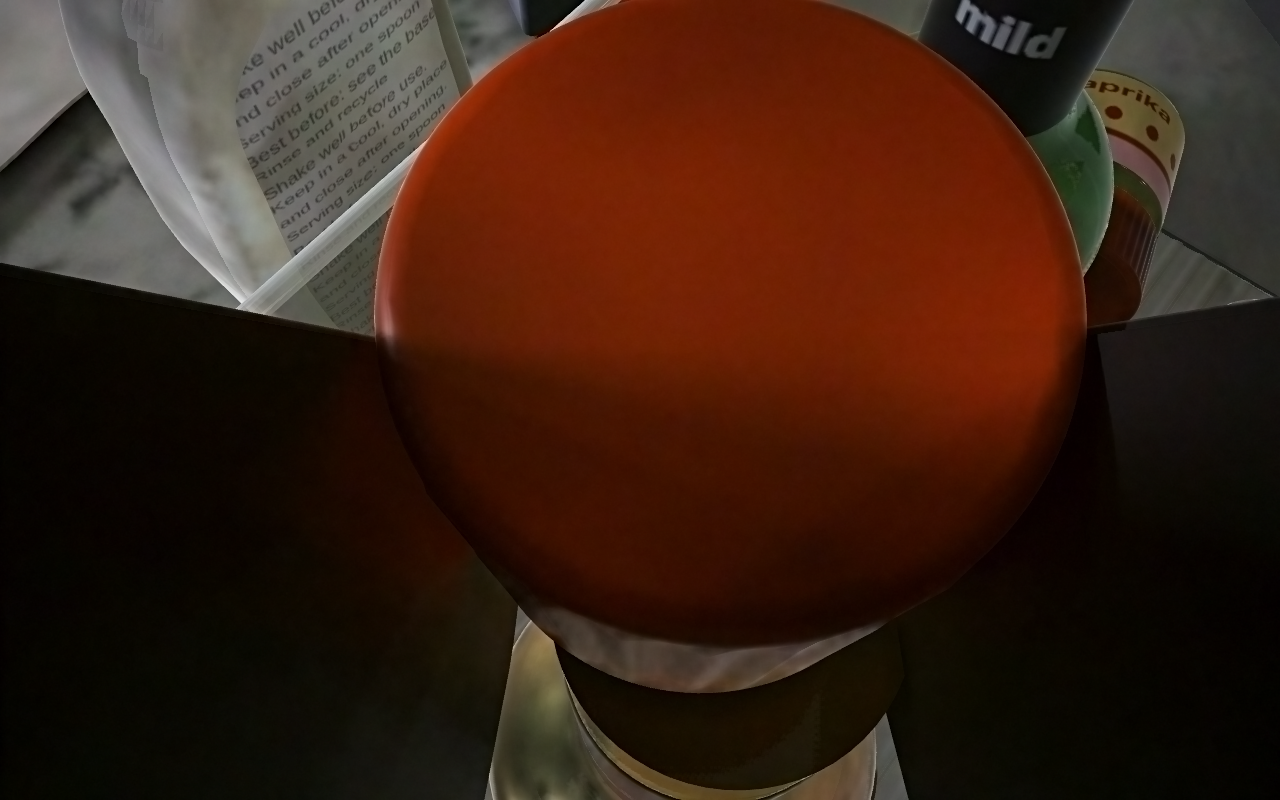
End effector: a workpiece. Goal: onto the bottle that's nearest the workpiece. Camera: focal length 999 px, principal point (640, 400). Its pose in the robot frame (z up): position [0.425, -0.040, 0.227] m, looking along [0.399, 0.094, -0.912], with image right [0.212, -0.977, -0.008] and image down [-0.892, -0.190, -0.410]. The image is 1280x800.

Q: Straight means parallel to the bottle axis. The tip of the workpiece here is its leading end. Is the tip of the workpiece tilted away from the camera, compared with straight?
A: Yes
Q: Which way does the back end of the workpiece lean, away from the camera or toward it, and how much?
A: Toward the camera, 5 degrees.
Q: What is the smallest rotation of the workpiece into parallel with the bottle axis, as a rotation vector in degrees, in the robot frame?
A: [-1, 5, 0]
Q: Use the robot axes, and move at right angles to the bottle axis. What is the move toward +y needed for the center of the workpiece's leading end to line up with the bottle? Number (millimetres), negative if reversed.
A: -3.2
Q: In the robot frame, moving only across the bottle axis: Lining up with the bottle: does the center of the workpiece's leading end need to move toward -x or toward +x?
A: -x
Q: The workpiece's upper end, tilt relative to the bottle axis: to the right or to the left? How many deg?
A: Right, 1°
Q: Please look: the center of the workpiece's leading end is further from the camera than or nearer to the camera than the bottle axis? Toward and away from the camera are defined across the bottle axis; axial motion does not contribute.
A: Further
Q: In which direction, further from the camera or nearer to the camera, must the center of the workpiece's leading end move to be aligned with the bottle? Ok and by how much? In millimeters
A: Nearer, 5.1 mm
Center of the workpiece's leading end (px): (697, 457)
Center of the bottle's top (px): (731, 594)
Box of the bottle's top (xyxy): [551, 425, 916, 789]
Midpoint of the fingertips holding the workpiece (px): (671, 425)
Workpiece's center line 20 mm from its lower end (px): (728, 291)
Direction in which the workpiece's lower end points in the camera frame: [0.00, 0.33, 0.94]
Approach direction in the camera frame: [0.01, 0.41, 0.91]
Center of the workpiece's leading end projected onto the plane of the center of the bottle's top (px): (692, 497)
